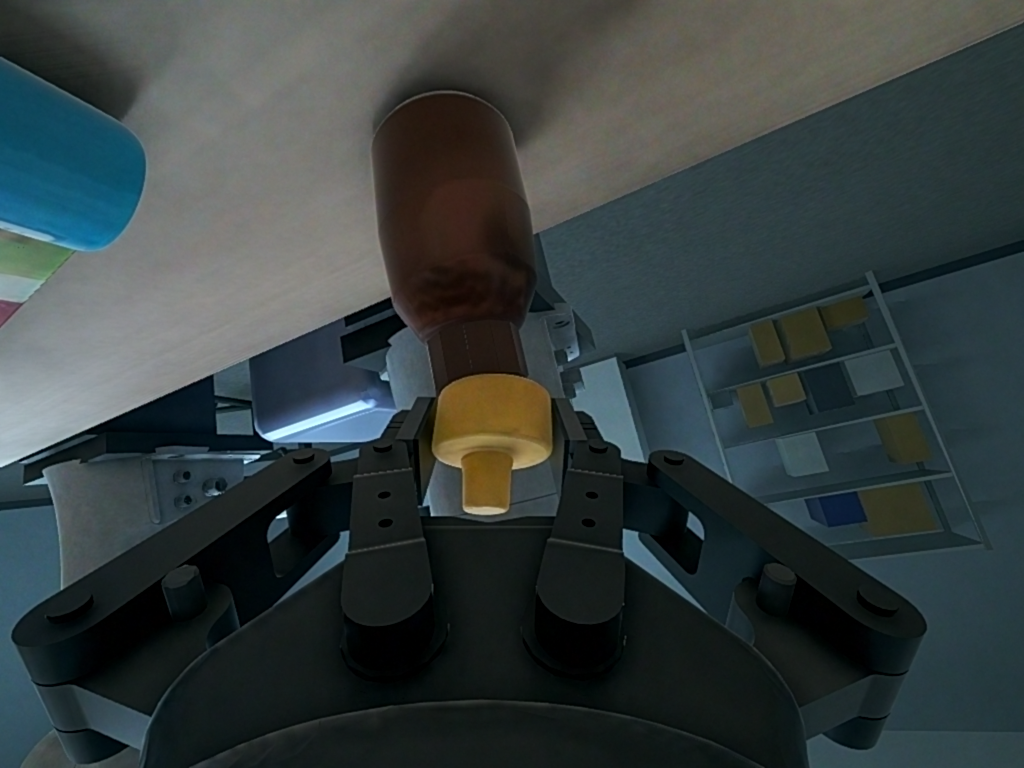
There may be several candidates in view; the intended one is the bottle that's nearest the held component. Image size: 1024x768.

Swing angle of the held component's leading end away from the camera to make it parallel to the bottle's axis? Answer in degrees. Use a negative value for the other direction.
-14.4
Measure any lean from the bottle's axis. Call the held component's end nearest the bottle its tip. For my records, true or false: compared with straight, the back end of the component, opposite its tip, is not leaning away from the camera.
True
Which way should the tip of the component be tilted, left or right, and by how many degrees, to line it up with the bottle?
Left, 11.3 degrees
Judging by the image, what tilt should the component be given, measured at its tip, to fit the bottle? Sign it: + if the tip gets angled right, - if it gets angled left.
-11.3°
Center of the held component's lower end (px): [494, 398]
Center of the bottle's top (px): [481, 385]
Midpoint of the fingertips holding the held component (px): [493, 427]
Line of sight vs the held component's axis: 64.9°
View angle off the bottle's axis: 76.9°
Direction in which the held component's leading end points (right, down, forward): [-0.01, -0.89, 0.45]
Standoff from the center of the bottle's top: 6.1 mm
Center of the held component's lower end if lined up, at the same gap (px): [485, 401]
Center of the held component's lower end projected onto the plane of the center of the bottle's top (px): [491, 382]
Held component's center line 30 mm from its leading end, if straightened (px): [512, 481]
